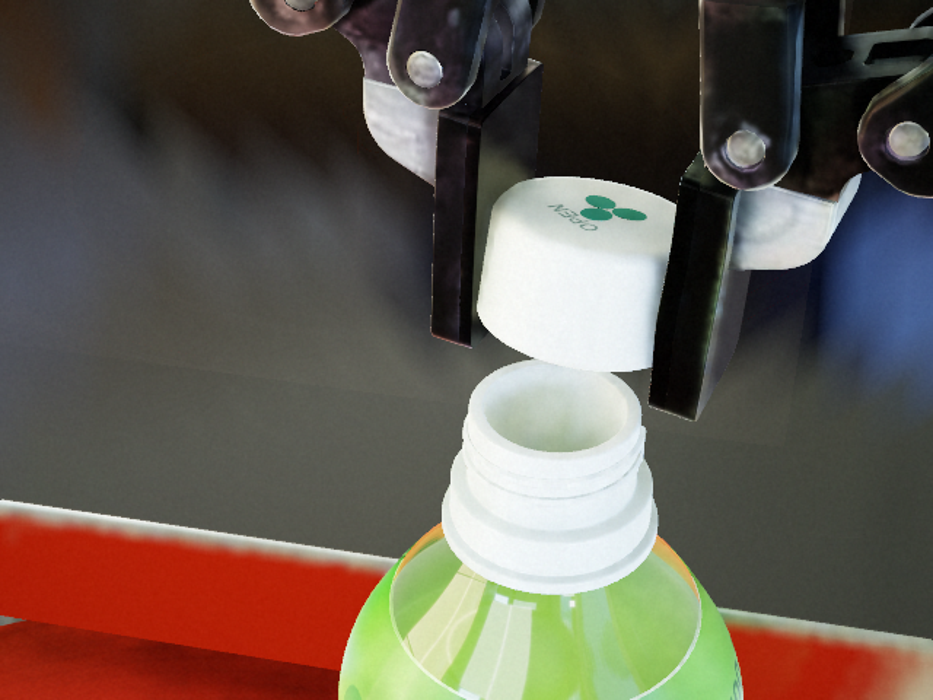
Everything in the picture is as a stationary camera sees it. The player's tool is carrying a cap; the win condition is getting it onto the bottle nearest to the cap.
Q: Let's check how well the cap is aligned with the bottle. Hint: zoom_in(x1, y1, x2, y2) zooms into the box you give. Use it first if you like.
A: zoom_in(390, 160, 800, 570)
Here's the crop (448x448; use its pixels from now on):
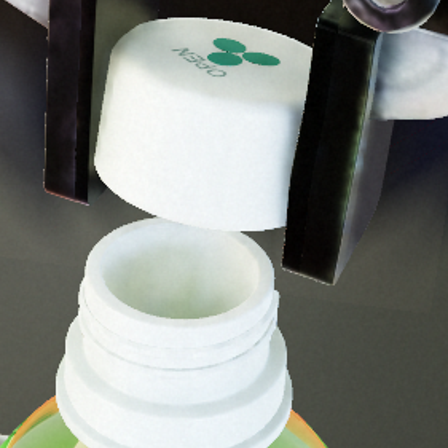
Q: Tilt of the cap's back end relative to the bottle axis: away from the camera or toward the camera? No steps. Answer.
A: Away
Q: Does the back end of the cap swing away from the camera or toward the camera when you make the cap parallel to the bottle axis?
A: Toward
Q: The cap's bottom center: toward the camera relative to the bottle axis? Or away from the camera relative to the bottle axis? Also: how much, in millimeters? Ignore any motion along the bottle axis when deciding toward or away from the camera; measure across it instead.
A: 5.0 mm away
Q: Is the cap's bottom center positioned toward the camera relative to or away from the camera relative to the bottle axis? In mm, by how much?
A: 5.0 mm away
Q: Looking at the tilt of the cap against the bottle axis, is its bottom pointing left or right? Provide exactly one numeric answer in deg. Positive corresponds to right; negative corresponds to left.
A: -7
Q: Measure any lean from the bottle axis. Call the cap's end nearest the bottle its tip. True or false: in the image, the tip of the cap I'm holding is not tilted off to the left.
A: False
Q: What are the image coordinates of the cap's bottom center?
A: (206, 181)
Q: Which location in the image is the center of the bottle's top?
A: (180, 269)
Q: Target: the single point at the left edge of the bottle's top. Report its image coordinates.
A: (84, 263)
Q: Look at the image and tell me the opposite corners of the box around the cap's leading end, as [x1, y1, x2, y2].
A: [92, 132, 320, 235]
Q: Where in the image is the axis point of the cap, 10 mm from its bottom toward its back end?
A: (219, 111)
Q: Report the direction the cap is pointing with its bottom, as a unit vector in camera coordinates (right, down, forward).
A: [-0.14, 0.89, 0.44]
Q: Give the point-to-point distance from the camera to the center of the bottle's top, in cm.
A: 23.5 cm
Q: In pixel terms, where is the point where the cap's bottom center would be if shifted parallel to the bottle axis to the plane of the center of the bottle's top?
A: (202, 248)
